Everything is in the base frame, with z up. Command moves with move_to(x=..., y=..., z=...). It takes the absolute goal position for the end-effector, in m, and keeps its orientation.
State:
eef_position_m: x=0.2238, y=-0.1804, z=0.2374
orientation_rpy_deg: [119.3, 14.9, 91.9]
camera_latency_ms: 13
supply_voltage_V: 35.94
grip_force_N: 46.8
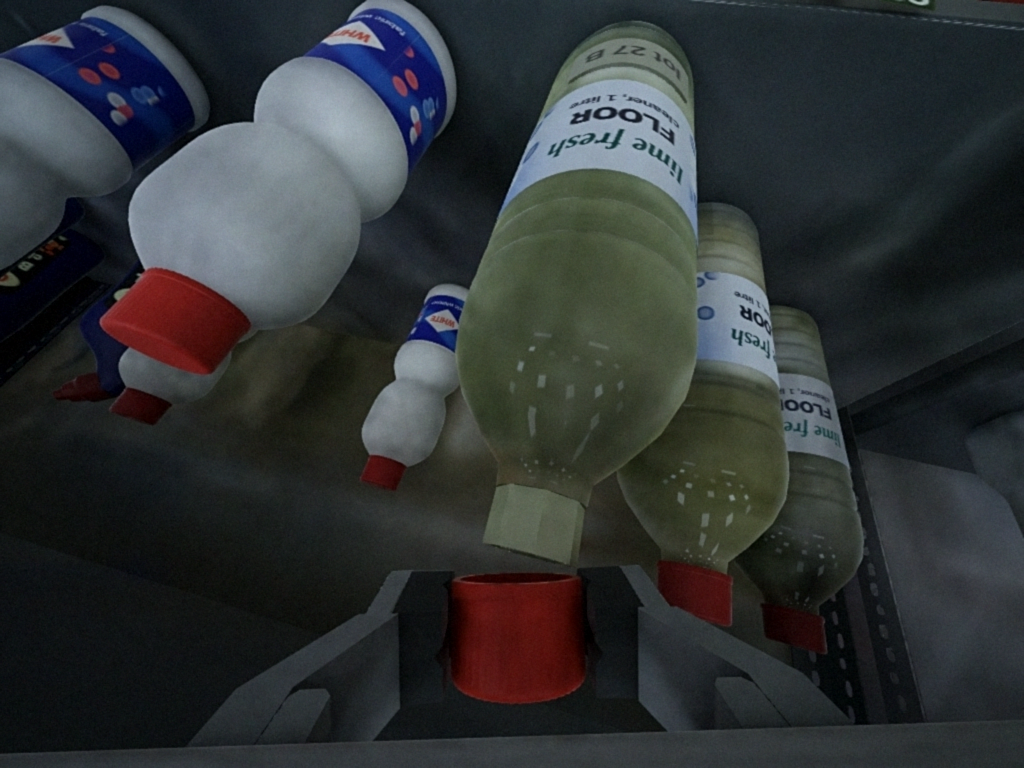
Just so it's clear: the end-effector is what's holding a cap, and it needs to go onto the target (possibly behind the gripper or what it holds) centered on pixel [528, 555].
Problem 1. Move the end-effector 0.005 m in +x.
move_to(x=0.2288, y=-0.1804, z=0.2374)
